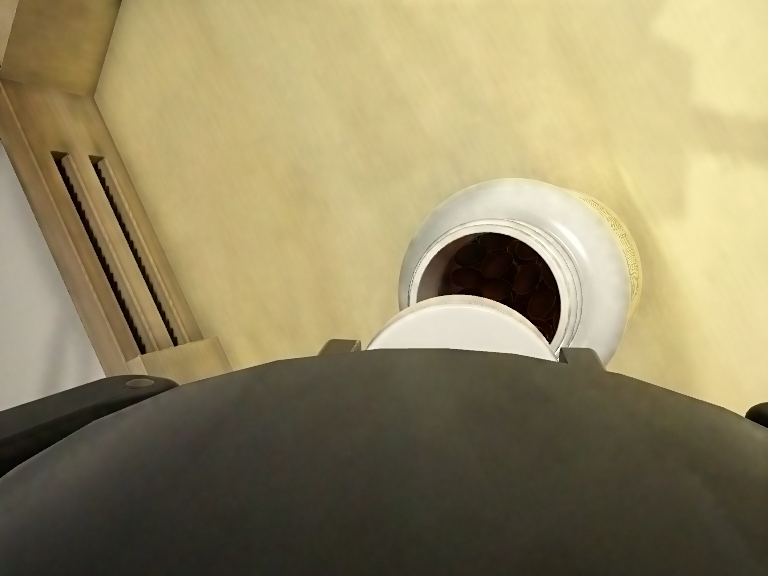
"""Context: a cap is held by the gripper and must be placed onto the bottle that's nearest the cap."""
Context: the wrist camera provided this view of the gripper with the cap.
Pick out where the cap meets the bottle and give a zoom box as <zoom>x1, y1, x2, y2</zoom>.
<zoom>260, 116, 720, 576</zoom>
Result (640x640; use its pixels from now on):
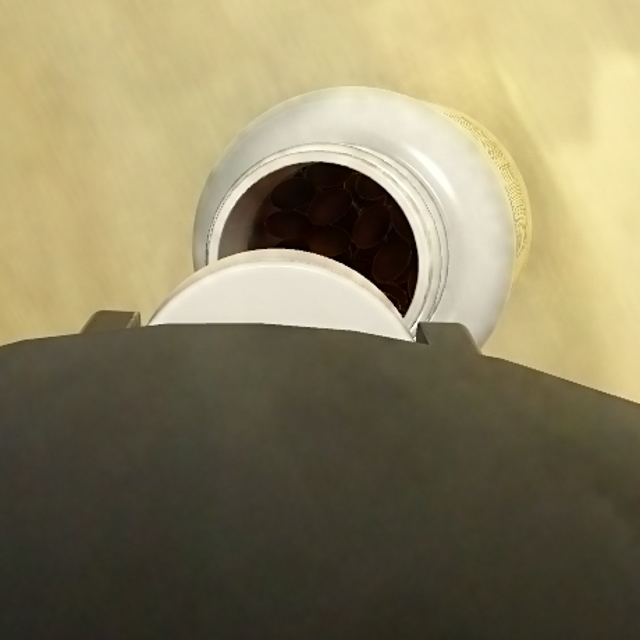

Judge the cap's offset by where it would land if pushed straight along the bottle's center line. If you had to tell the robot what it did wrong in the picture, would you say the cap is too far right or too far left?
I'd say it's too far left.

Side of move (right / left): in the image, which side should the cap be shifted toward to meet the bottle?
Right

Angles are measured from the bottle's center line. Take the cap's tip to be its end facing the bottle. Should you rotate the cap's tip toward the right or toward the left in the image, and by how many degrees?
Toward the right, 12.6°

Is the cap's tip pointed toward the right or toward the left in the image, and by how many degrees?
Toward the left, 12.6°

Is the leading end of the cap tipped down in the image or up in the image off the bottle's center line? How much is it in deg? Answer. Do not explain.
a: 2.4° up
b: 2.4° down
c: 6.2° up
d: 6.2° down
a

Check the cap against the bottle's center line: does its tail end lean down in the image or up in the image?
down

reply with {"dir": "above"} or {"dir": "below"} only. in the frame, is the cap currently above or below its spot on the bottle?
{"dir": "below"}

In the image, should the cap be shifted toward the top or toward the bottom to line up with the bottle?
Toward the top

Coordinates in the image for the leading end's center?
(276, 393)

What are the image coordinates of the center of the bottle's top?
(315, 264)

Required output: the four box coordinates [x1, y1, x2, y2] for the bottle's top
[206, 151, 428, 375]

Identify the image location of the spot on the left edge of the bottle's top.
(205, 260)

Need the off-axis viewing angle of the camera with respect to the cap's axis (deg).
13.8

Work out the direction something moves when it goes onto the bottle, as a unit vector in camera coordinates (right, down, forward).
[0.31, -0.07, 0.95]

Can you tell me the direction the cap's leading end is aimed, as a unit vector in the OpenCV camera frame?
[0.10, -0.12, 0.99]

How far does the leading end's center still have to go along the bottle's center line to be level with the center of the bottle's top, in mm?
Unclear when looking along the axis: probably 12 to 32 mm. A look from the side would settle it.

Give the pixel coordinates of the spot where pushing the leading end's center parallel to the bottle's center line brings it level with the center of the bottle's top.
(310, 365)

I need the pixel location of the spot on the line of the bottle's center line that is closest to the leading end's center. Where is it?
(281, 279)

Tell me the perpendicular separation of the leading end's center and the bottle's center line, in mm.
16
